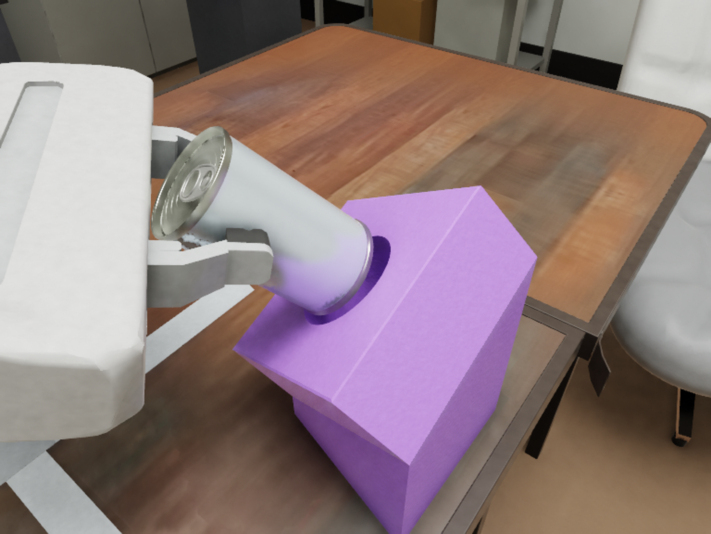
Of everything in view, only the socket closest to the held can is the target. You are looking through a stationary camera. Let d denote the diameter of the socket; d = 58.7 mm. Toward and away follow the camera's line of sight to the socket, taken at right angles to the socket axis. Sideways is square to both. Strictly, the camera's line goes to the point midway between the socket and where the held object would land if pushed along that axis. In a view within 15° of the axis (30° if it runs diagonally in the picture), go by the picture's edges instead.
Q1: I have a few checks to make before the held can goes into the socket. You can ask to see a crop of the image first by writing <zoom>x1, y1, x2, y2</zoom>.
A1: <zoom>120, 90, 430, 400</zoom>
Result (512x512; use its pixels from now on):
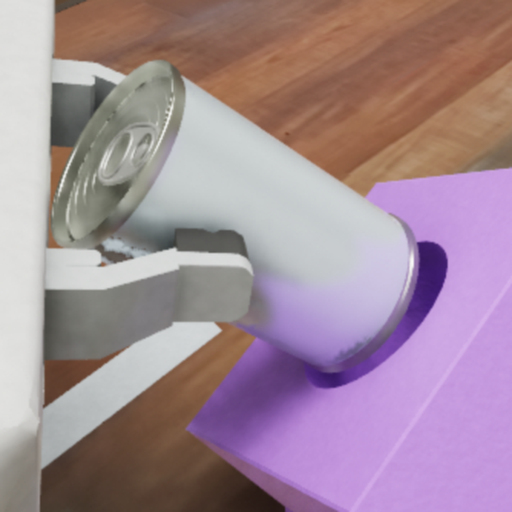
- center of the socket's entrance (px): (373, 312)
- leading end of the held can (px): (355, 292)
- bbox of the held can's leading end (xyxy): [297, 215, 420, 373]
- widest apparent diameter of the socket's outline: 189 px
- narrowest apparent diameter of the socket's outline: 80 px
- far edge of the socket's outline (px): (347, 286)
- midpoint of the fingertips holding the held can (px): (235, 199)
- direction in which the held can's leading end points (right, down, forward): [0.68, 0.40, 0.61]
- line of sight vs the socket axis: 65 deg
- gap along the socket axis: 0.79 cm
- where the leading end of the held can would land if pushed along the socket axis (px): (372, 308)
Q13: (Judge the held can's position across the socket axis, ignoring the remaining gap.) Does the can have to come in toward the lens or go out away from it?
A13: in
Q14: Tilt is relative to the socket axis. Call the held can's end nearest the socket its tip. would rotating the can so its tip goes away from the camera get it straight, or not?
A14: no
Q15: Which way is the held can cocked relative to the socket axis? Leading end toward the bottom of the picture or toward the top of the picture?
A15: up
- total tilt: 17 deg
